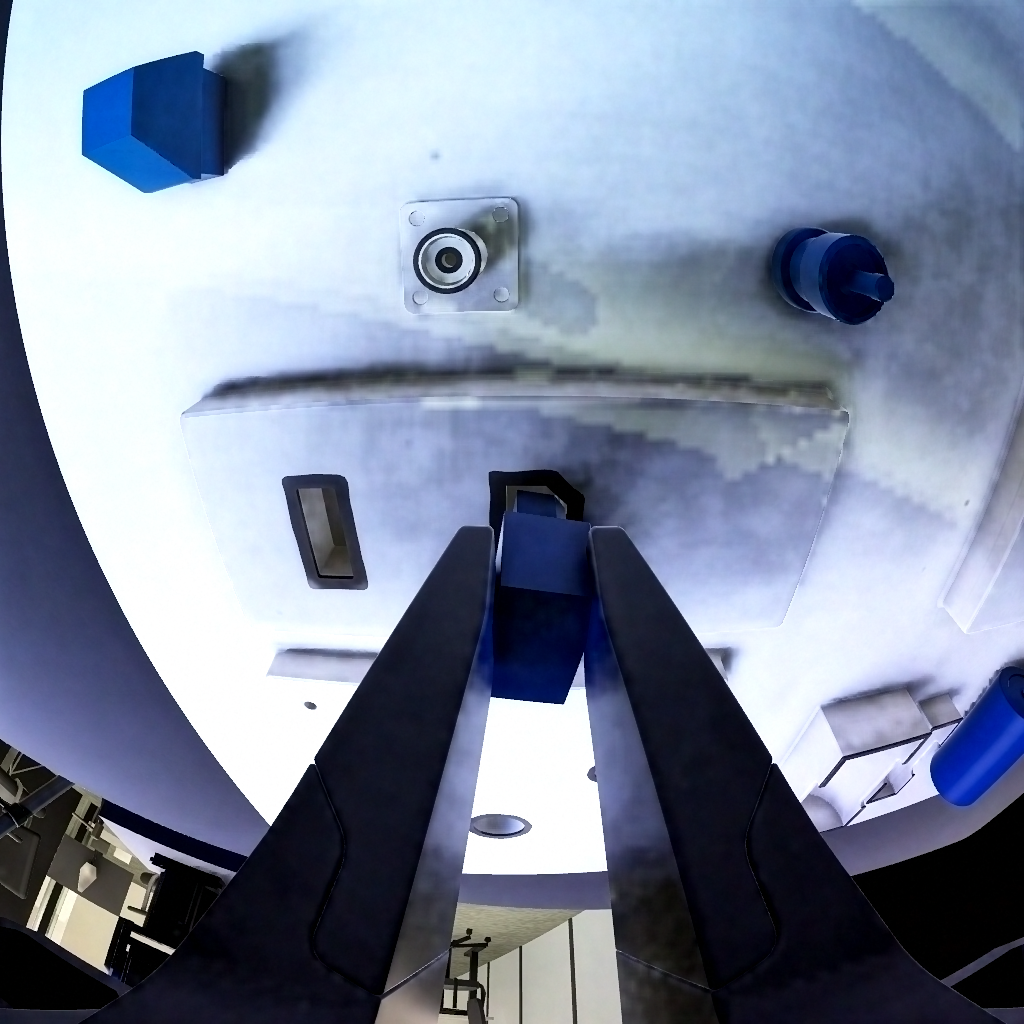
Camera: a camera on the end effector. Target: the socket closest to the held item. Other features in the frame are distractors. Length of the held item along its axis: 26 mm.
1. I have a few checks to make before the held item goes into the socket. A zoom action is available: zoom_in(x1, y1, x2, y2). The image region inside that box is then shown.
zoom_in(420, 460, 660, 700)
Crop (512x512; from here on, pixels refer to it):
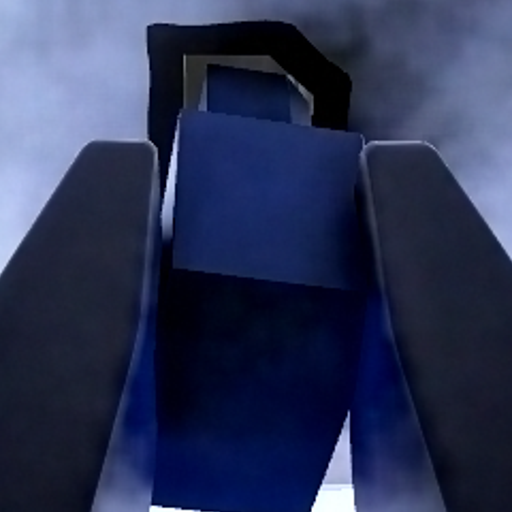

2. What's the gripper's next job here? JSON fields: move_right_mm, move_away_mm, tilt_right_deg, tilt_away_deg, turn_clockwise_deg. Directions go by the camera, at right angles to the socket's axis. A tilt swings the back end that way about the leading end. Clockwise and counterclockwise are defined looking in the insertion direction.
{"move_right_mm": 0.5, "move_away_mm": 0.2, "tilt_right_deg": 1, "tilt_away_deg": -1, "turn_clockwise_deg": 0}
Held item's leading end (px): [241, 161]
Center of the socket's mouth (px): [247, 157]
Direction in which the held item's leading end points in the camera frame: [0.02, -0.54, 0.84]
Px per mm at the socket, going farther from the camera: 10.5

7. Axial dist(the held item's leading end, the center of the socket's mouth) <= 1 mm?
Yes
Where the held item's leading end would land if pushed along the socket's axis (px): [240, 156]
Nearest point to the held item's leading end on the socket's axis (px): [247, 162]
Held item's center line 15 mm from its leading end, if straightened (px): [247, 285]
